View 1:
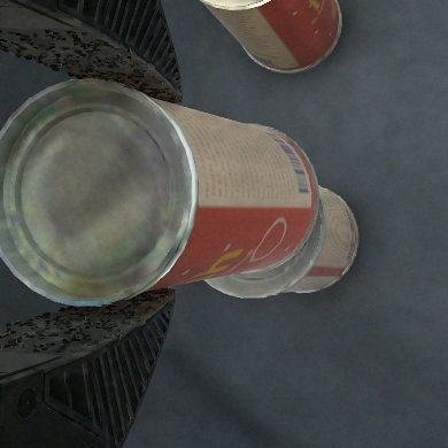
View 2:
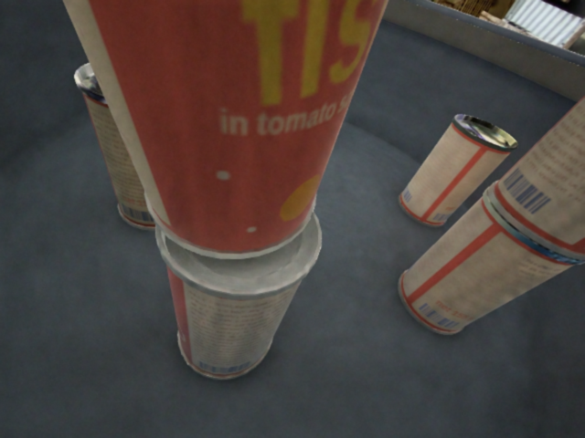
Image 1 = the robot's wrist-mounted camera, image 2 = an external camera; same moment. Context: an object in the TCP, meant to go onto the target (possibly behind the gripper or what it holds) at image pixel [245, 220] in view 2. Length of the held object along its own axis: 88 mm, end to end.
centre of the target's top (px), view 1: [252, 225]
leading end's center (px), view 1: [248, 198]
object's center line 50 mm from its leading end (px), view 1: [172, 195]
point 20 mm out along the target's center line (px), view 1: [235, 220]
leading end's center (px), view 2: [236, 186]
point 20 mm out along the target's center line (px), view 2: [253, 169]
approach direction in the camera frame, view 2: [-0.23, 0.67, 0.70]
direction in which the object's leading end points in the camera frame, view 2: [-0.17, 0.57, 0.80]
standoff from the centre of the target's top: 6.6 mm
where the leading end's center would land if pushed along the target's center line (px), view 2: [234, 201]
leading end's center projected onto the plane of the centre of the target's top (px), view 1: [253, 200]
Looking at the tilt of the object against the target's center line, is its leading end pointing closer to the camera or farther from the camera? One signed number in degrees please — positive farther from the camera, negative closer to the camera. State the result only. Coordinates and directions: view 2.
8
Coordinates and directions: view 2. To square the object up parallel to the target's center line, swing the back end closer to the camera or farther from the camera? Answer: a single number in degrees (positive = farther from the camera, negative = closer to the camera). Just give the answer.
8
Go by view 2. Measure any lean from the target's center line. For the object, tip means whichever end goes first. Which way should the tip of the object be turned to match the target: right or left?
Left
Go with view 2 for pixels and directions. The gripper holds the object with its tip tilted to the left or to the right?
The tip is tilted to the right.
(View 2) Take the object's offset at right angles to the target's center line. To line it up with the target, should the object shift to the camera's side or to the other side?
the camera's side
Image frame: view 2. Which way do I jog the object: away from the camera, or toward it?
toward
